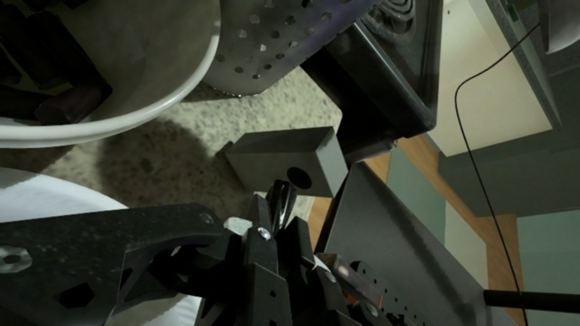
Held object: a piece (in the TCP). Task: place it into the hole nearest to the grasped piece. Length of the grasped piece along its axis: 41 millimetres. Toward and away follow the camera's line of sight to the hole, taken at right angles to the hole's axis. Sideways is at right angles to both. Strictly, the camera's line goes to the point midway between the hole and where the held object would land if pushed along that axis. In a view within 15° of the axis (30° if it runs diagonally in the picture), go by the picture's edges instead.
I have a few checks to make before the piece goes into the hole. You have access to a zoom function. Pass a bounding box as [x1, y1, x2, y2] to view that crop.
[200, 140, 360, 300]
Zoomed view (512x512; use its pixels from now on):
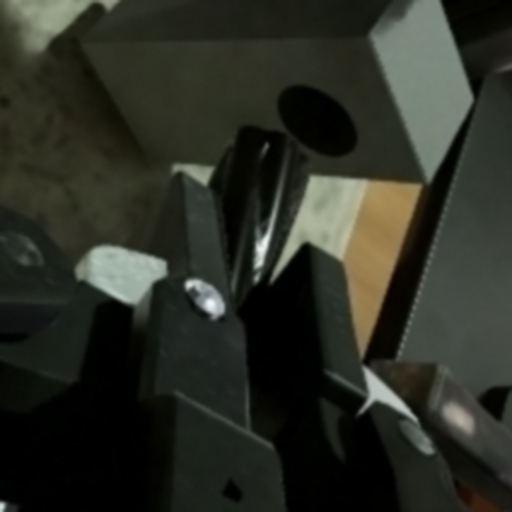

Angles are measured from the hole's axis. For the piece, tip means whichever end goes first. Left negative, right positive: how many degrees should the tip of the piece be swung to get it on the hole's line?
11°

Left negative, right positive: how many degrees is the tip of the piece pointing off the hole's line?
-11°

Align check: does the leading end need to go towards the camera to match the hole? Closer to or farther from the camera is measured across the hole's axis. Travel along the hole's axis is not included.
no

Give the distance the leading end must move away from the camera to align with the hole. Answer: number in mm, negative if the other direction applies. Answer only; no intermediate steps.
12.1

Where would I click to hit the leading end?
[270, 153]

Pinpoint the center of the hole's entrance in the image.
[316, 121]

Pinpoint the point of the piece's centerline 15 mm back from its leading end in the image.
[243, 221]

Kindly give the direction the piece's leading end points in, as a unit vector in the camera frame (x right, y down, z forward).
[0.29, -0.69, 0.67]

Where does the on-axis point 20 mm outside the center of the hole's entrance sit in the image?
[268, 192]

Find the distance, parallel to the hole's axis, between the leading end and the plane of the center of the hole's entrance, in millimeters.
20.8 mm

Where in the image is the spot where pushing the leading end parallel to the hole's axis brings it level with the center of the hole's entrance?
[323, 78]
